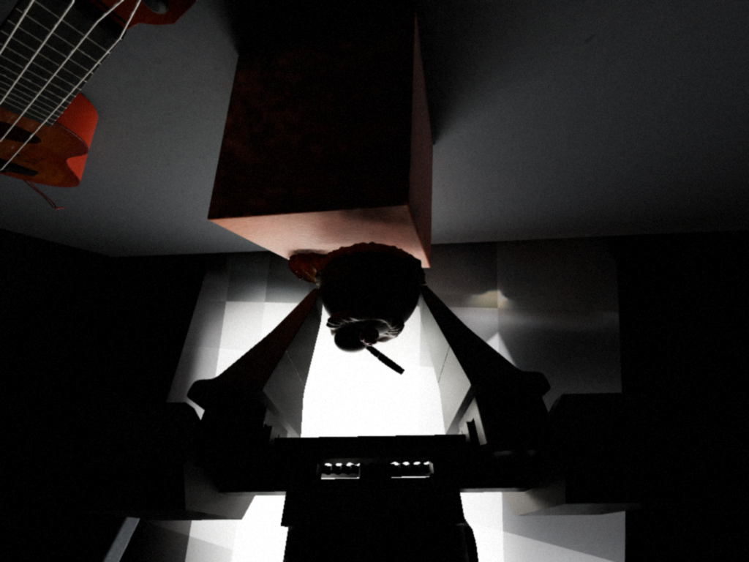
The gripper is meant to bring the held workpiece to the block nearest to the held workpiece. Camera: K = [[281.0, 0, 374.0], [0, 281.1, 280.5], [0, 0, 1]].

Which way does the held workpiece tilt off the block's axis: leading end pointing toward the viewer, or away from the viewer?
away

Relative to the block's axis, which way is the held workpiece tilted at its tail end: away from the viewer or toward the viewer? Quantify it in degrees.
toward, 21°

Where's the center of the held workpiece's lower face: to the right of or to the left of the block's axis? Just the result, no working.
right

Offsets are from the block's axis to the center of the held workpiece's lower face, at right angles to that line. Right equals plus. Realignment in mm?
-20 mm
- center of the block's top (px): (339, 248)
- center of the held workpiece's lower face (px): (370, 276)
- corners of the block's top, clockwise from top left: (204, 219), (409, 203), (431, 268), (306, 269)
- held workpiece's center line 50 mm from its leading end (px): (369, 358)
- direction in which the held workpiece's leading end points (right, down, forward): [0.00, -0.84, 0.54]
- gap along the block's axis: 16 mm
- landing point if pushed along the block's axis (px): (372, 250)
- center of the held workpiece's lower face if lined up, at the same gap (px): (337, 273)
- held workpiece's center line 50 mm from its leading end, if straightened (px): (365, 361)
